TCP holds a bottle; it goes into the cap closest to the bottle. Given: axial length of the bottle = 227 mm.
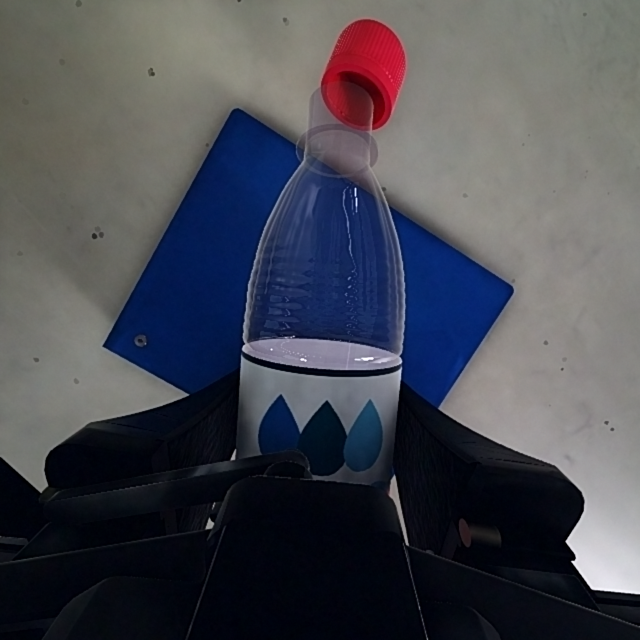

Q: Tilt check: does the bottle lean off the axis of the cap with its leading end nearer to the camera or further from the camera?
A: further

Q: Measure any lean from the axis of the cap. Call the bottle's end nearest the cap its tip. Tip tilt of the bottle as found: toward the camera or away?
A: As found, the tip is tilted 4.2° away from the camera.

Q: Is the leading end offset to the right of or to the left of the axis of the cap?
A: left

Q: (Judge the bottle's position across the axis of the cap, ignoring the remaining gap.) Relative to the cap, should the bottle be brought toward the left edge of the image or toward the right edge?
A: It should be brought toward the right edge.

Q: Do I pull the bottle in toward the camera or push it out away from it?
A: Push it out away from the camera, 8.2 mm.
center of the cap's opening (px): (355, 101)
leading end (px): (340, 110)
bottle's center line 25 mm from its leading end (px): (335, 176)
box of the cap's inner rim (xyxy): [326, 71, 385, 126]
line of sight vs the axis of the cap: 53.7°
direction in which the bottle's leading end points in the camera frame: [0.08, -1.00, -0.05]
